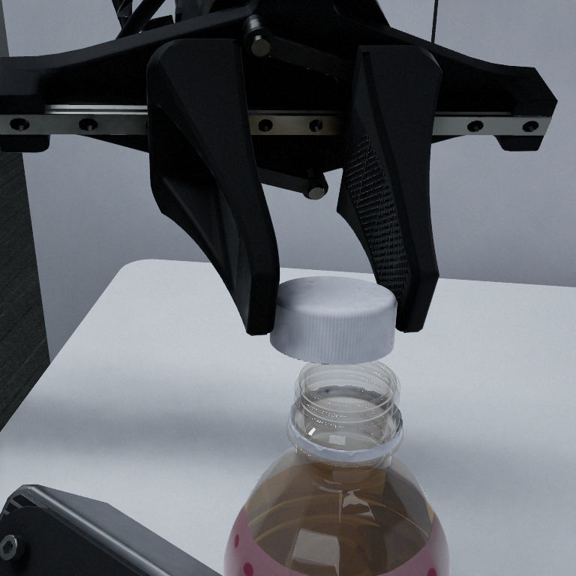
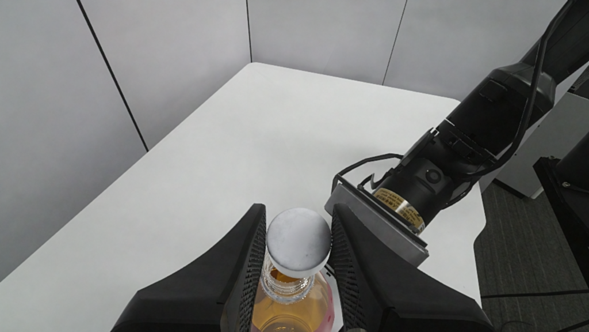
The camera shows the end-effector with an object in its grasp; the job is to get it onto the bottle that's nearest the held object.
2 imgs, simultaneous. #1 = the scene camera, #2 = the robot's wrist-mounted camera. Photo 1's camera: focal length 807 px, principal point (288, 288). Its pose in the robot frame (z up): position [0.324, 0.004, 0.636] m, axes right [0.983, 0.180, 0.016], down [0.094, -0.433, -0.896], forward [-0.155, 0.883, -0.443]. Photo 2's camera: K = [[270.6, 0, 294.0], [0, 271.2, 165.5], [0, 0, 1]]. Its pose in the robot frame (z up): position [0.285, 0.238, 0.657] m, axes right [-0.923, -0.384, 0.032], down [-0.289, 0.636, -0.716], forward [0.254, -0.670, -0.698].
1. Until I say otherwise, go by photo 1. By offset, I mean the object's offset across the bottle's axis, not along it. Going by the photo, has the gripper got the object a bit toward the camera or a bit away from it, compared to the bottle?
A bit toward the camera, 3.6 mm.
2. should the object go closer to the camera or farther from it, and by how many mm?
farther from the camera, 3.6 mm
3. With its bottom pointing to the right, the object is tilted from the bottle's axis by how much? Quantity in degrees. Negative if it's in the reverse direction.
0
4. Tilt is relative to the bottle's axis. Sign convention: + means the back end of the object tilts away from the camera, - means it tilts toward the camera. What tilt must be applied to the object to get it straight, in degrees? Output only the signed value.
-10
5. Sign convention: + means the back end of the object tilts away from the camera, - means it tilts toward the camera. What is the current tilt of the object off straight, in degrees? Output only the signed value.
+10
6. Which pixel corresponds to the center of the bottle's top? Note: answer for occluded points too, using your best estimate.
(348, 377)
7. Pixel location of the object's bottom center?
(331, 342)
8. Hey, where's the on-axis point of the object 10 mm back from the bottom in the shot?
(333, 303)
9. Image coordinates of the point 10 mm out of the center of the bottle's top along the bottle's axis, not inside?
(350, 343)
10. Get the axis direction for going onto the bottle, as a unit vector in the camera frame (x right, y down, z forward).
[-0.02, 0.90, 0.44]
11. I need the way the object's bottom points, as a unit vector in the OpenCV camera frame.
[-0.04, 0.96, 0.29]
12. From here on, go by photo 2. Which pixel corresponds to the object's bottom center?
(299, 245)
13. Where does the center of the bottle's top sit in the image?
(287, 261)
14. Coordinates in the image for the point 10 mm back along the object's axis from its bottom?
(298, 238)
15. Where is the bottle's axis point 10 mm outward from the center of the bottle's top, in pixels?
(287, 252)
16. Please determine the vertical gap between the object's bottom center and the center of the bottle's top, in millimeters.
12.2 mm
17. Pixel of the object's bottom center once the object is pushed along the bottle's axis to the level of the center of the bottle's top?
(298, 257)
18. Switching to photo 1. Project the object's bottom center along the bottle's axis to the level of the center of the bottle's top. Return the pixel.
(329, 384)
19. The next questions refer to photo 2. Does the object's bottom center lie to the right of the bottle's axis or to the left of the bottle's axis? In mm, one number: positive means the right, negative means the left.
5.4
